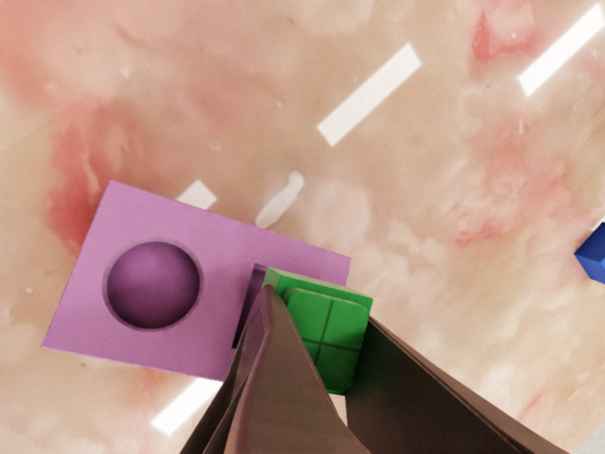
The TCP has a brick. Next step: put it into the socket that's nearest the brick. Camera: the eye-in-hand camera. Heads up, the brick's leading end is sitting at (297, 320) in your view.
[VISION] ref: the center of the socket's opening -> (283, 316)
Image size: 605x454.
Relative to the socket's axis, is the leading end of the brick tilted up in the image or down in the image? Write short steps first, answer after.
Leading end at (297, 320)
20 mm back along its center line: (316, 339)
If it were straight, that would be at (320, 324)
The difference has a component of 14.9 px down in the image
At about 3.42 px/mm, that's 14.9 / 3.42 = 4.4 mm
Its back end leans asin(4.4 / 20) = 13° that way, so its leading end points up in the image
Final answer: up
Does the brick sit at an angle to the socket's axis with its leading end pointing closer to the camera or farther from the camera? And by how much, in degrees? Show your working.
Leading end at (297, 320)
20 mm back along its center line: (316, 339)
If it were straight, that would be at (320, 324)
The difference has a component of 1.8 px closer to the camera
At about 3.03 px/mm, that's 1.8 / 3.03 = 0.6 mm
Its back end leans asin(0.6 / 20) = 2° that way, so its leading end points farther from the camera
Final answer: farther, 2°
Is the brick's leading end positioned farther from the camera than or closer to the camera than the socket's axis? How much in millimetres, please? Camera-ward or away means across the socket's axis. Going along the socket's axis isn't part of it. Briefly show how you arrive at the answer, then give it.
Leading end at (297, 320), socket at (283, 316)
Gap along the axis ≈ 11.5 mm
Pushed straight in, it lands at (287, 319)
Its miss has a component of 3.7 px farther from the camera
Scale that way ≈ 2.48 px/mm
Offset = 3.7 / 2.48 = 1.5 mm
Final answer: farther, 1.5 mm
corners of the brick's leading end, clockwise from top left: (267, 266), (349, 287), (326, 372), (241, 357)
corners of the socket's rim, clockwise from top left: (254, 262), (330, 285), (312, 369), (230, 351)
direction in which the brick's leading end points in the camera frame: [-0.29, -0.03, 0.96]
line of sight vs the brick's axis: 23°
